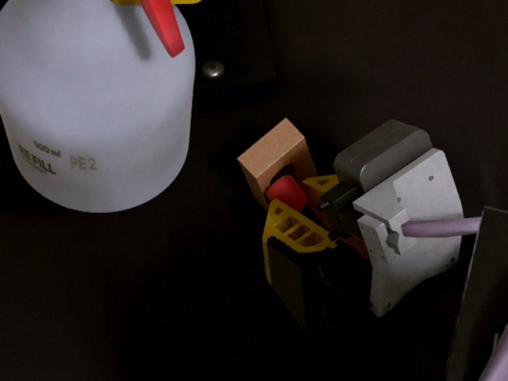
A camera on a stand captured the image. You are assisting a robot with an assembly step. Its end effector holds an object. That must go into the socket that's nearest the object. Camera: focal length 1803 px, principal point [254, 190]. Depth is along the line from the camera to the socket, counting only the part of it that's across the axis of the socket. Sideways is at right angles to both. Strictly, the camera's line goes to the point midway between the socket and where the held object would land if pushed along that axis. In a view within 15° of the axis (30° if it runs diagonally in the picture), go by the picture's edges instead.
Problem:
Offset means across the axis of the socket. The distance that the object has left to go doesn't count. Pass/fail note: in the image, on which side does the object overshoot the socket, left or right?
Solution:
Left
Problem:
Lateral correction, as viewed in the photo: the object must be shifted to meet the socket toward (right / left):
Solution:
Right
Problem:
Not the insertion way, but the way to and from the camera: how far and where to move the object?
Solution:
4.1 mm farther from the camera
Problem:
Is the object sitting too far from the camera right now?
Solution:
No
